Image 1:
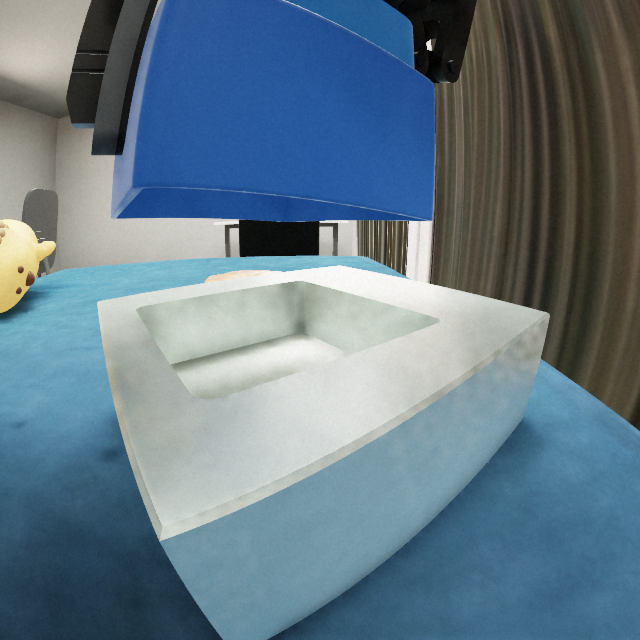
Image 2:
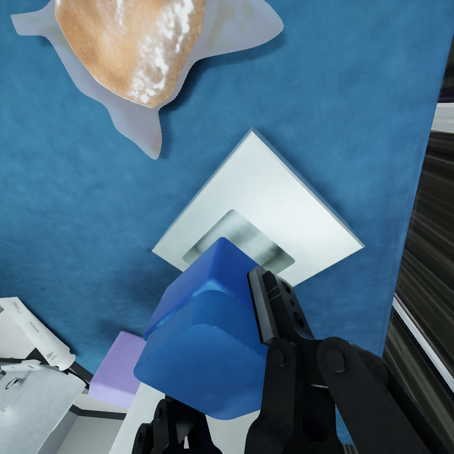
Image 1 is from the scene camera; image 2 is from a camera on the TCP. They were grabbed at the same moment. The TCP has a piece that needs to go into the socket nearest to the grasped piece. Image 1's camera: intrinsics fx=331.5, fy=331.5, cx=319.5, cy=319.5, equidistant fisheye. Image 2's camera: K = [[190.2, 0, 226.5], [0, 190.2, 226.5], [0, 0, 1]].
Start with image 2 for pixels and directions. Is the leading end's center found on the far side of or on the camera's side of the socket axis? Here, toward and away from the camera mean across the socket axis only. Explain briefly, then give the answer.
Image 2: leading end at (227, 291), socket at (236, 259)
Image 1: leading end at (250, 211), socket at (273, 313)
Let g be the gap along the axis, d the offset away from image 2's camera, and s the offset to the right in image 2
s ≈ -3.3 mm
In image 2 it looks 22.5 mm out along the axis: 0.67 g + 0.74 d + 0.01 s = 22.5
In image 1 it looks 25.4 mm out along the axis: 0.96 g - 0.26 d - 0.12 s = 25.4
Solving: g = 27.5 mm, d = 5.5 mm
So: far side
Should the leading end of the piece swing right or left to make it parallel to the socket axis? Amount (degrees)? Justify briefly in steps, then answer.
Leading end at (227, 291)
50 mm back along its center line: (216, 371)
If it were straight, that would be at (213, 375)
The difference has a component of 1.9 px right
At about 2.1 px/mm, that's 1.9 / 2.1 = 0.9 mm
Its rear end leans asin(0.9 / 50) = 1° that way, so its leading end points left
So: 1° right
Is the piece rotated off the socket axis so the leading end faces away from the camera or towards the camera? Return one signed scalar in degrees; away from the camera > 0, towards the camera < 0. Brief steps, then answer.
Leading end at (227, 291)
50 mm back along its center line: (216, 371)
If it were straight, that would be at (213, 375)
The difference has a component of 3.8 px towards the camera
At about 0.9 px/mm, that's 3.8 / 0.9 = 4.2 mm
Its rear end leans asin(4.2 / 50) = 5° that way, so its leading end points away from the camera
So: 5
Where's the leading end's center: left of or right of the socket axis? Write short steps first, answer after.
Leading end at (227, 291), socket at (236, 259)
Gap along the axis ≈ 27.6 mm
Pushed straight in, it lands at (231, 264)
Its miss has a component of 4.0 px left
Scale that way ≈ 1.22 px/mm
Offset = 4.0 / 1.22 = 3.3 mm
So: left
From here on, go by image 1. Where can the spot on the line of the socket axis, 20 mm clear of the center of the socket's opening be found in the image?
(271, 240)
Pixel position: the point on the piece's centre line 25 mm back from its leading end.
(256, 118)
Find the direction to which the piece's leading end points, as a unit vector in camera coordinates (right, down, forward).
[-0.05, 0.97, 0.23]
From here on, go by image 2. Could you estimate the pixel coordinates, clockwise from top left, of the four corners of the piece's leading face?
(164, 289), (222, 234), (294, 293), (230, 333)
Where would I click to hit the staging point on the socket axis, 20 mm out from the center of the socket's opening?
(233, 278)
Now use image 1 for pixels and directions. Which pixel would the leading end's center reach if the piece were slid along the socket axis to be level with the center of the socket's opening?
(253, 317)
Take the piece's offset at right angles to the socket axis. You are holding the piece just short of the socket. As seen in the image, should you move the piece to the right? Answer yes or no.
Yes
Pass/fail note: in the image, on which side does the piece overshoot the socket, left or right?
Left
